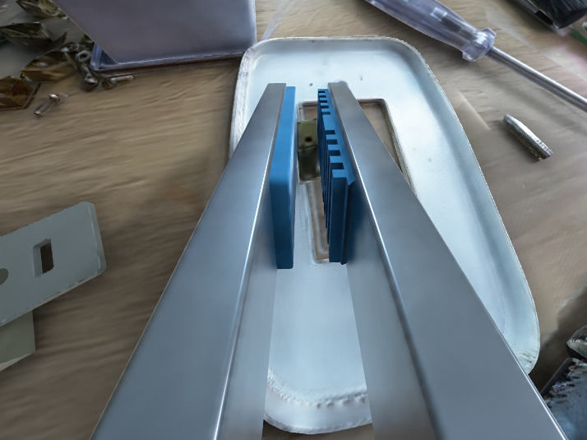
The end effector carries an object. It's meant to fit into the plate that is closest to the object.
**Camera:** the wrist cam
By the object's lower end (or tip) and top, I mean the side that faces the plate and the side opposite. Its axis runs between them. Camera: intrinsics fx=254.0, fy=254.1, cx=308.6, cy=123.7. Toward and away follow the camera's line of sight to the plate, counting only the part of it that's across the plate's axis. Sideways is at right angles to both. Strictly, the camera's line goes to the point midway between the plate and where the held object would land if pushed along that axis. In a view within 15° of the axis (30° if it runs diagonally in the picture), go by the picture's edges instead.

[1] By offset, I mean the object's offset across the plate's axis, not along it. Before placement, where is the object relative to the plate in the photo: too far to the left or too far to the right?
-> It's too far to the left.
